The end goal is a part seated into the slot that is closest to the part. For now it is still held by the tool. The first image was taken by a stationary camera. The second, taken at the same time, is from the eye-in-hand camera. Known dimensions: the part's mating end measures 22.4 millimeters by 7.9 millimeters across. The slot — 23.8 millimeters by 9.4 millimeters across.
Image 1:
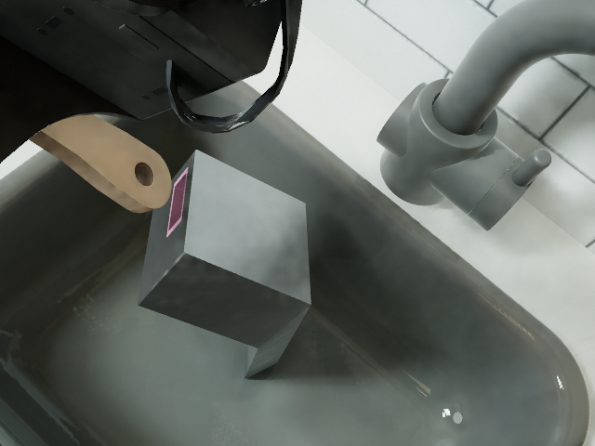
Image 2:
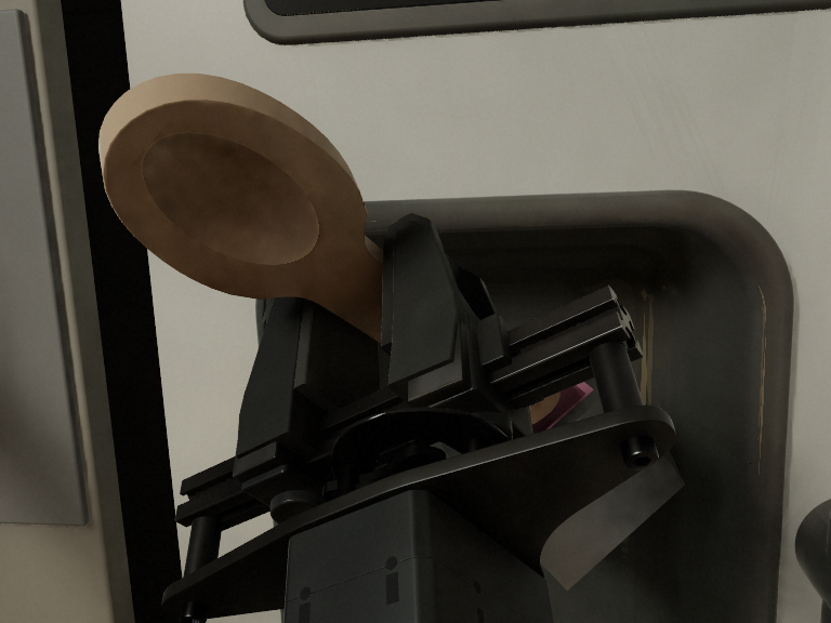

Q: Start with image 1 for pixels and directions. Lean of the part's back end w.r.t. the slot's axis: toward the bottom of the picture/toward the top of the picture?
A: up

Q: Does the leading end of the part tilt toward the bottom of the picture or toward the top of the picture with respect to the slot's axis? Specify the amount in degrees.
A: down, 7 deg

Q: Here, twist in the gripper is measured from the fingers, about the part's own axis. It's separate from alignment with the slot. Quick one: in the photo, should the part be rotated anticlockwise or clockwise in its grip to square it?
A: It should be rotated clockwise in its grip.

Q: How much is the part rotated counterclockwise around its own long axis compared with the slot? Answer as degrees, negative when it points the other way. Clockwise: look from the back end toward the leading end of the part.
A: -16

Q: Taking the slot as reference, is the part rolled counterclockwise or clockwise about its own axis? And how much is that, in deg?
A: clockwise, 16 deg

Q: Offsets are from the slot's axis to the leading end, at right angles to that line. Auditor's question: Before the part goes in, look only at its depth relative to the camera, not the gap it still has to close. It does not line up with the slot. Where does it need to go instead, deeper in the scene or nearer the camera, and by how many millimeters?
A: Deeper in the scene, 4.4 mm

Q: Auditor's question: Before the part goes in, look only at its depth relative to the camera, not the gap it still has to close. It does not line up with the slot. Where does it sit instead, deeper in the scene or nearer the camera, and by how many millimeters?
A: Nearer the camera, 4.4 mm

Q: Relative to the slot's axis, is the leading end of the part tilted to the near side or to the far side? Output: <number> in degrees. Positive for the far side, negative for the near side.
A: +21

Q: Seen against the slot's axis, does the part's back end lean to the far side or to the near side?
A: near side

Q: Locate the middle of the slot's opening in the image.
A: [177, 201]

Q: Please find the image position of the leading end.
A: [163, 194]

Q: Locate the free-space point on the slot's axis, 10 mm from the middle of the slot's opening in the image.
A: [153, 190]

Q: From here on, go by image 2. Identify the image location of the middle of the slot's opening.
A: [549, 412]

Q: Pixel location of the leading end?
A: [535, 409]

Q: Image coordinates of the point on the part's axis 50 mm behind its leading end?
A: [453, 350]

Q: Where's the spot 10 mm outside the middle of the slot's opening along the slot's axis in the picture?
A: [533, 392]

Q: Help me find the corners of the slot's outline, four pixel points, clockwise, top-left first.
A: [513, 430], [570, 380], [586, 393], [527, 445]

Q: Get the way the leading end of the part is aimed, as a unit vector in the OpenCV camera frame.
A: [0.53, 0.39, 0.75]

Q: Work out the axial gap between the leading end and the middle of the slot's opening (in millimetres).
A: 7.1 mm

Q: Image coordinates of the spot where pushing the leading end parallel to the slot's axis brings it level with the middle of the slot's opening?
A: [546, 423]

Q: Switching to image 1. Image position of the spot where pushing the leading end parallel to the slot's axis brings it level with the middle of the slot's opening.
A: [180, 202]
